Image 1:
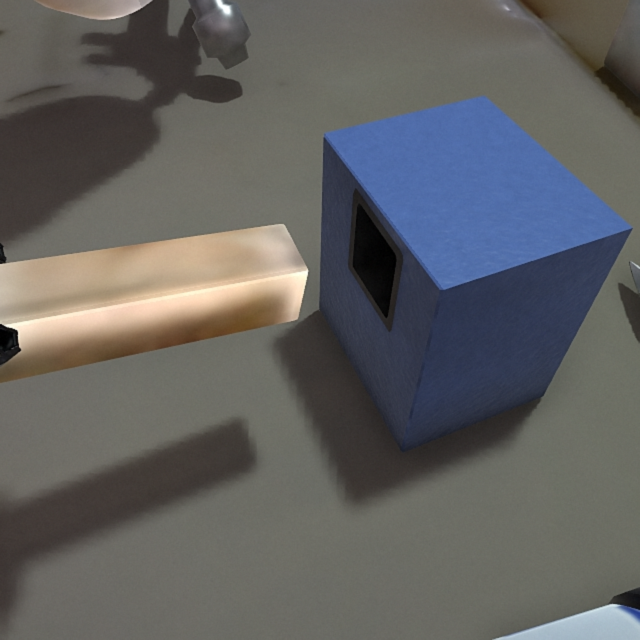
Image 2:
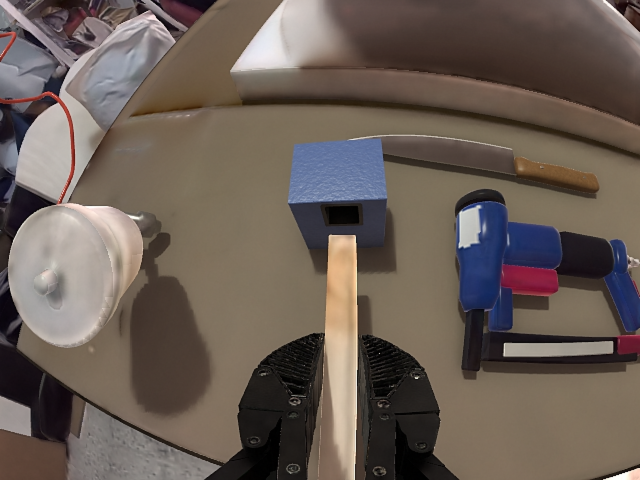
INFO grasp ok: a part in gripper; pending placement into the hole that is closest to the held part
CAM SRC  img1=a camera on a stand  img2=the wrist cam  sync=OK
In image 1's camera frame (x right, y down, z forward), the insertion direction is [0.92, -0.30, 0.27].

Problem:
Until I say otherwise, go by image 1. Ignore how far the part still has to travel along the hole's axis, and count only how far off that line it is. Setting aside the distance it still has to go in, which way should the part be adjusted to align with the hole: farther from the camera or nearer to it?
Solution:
Farther
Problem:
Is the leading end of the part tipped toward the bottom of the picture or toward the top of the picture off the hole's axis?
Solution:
Down
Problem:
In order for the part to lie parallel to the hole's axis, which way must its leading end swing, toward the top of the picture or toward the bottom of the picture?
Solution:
Up
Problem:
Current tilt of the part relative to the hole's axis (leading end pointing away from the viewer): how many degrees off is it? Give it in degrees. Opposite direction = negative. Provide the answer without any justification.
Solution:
+6
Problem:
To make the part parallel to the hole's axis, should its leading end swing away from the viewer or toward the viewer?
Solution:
Toward
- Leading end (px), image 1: [292, 271]
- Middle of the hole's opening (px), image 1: [372, 261]
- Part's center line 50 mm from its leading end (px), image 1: [94, 308]
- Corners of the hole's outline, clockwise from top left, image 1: [357, 200], [397, 255], [387, 320], [352, 266]
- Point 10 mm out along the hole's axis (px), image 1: [340, 271]
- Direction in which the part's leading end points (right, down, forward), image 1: [0.90, -0.20, 0.38]
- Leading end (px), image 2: [342, 242]
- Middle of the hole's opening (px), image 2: [342, 215]
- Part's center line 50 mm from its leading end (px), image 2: [341, 312]
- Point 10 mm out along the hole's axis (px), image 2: [342, 227]
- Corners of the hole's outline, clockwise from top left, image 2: [324, 206], [358, 205], [359, 223], [328, 224]
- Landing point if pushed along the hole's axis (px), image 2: [342, 211]
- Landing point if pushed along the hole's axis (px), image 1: [375, 247]
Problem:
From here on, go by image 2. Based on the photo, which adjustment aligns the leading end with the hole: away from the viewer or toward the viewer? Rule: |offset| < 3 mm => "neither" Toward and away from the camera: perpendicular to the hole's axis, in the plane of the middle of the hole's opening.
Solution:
Away
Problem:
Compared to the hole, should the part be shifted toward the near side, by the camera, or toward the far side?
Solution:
Toward the far side, 6.1 mm.
